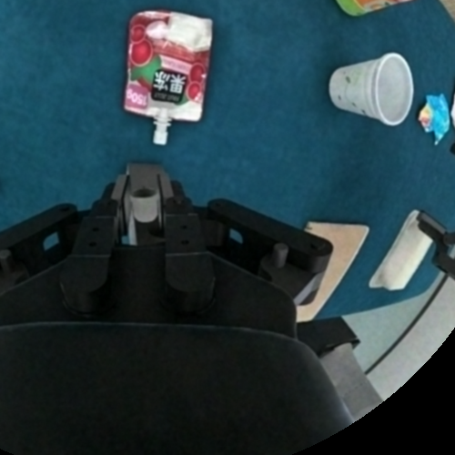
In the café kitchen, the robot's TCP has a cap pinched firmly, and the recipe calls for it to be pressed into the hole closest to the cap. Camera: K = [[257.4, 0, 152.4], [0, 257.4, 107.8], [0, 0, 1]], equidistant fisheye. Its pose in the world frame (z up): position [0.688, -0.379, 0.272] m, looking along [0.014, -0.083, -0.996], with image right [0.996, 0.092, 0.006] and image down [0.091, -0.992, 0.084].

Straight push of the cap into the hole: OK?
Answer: Not yet. Swing the cap's tail end 9° to the right, pivoting on its leading end. Shift the cap 11 mm to the right and 4 mm toward the viewer. Then guide it straight in.
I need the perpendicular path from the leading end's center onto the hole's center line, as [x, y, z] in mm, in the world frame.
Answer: [11.1, 0.0, 4.9]
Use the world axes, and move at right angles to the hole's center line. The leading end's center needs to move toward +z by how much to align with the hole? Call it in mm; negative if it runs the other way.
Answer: 5
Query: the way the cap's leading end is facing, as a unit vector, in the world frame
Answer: [0.15, -0.99, 0.03]
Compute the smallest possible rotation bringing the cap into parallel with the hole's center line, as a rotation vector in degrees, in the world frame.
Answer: [2, 0, -9]
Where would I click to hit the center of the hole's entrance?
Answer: [163, 229]
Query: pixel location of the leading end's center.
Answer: [146, 217]
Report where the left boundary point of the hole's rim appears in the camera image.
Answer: [146, 227]
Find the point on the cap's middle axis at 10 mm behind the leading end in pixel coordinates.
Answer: [144, 203]
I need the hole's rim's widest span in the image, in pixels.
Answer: 34
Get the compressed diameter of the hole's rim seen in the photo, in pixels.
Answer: 17
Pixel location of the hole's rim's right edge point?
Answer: [180, 230]
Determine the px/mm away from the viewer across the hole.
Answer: 0.8
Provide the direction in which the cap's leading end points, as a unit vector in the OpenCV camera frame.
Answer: [0.06, 1.00, 0.05]
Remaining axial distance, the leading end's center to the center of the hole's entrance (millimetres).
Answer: 5 mm
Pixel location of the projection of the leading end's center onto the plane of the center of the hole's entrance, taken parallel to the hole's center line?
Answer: [145, 224]
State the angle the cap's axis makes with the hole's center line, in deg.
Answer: 9
